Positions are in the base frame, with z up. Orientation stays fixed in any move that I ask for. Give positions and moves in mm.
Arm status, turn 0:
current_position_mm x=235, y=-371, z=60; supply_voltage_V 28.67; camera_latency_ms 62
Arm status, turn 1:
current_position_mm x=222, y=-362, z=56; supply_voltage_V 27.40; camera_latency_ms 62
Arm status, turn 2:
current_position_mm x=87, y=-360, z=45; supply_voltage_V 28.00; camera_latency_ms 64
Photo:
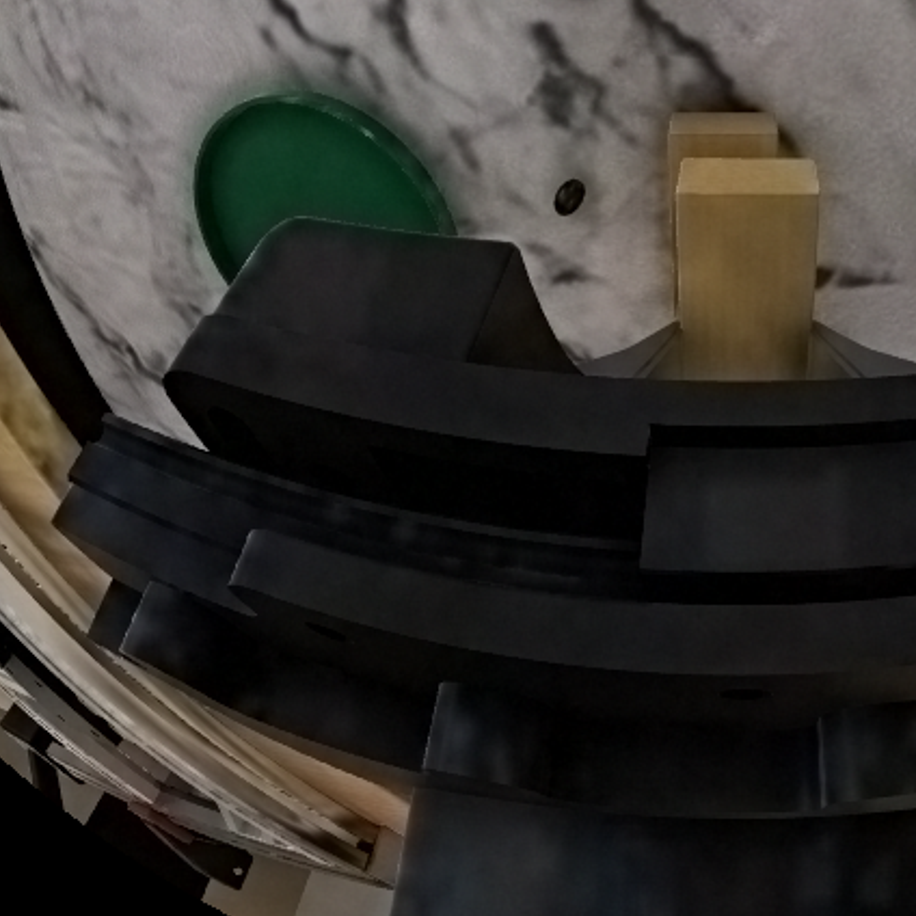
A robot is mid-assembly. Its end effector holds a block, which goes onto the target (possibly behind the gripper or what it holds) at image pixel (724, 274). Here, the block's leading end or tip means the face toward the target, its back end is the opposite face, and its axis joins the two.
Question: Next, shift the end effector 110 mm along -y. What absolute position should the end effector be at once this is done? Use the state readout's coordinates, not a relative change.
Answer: x=87, y=-470, z=45
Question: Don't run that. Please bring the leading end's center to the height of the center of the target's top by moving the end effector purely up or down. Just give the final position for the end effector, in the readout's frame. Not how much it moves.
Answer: x=87, y=-360, z=20
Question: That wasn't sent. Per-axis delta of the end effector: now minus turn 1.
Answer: x=-135, y=2, z=-11
